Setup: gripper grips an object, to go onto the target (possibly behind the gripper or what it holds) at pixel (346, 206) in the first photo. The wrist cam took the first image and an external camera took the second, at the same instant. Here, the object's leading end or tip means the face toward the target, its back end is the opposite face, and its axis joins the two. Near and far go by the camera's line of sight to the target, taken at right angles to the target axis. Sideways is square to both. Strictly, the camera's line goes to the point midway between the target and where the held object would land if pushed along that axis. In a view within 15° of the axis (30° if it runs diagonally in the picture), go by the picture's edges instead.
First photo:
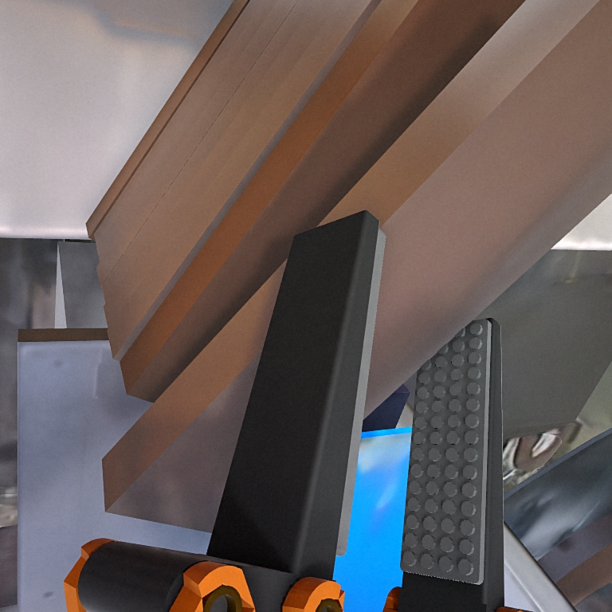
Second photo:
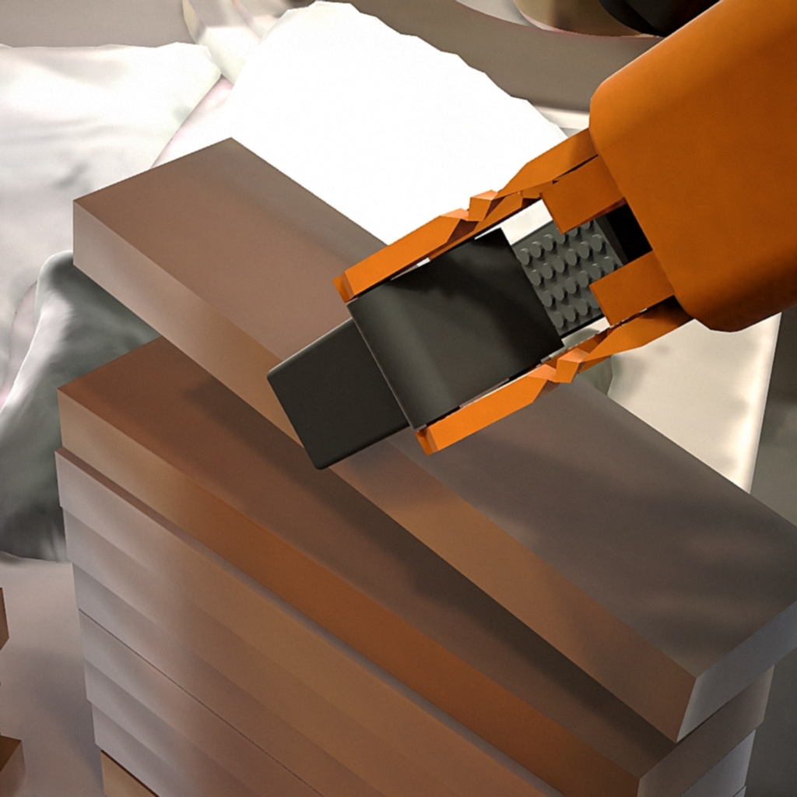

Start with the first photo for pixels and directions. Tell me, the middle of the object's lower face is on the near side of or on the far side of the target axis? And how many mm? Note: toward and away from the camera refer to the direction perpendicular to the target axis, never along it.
Near side, 1.5 mm

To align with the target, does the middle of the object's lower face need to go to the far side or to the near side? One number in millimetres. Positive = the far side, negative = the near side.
1.5
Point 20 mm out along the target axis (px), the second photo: (388, 440)

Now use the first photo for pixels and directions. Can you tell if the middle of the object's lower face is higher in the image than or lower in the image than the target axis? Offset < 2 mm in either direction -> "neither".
Lower

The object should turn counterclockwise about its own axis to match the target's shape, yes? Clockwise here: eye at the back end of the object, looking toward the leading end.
Yes

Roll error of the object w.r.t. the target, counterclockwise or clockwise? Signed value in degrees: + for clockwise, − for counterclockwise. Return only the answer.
2
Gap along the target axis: 29.8 mm
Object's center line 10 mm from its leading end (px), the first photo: (380, 298)
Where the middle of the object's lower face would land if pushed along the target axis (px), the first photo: (319, 230)

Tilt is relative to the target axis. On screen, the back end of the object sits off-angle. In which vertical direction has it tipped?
Down

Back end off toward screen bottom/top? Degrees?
Toward screen bottom, 6°
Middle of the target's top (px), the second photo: (385, 512)
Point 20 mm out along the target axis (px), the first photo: (378, 234)
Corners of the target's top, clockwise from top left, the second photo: (54, 388), (198, 315), (778, 660), (640, 781)
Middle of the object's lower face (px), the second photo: (417, 430)
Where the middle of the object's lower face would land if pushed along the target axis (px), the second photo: (413, 540)
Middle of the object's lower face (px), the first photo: (364, 276)
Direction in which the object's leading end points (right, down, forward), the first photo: [-0.32, -0.60, 0.74]

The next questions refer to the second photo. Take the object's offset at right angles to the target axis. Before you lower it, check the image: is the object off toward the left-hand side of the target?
No

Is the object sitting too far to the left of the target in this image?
No
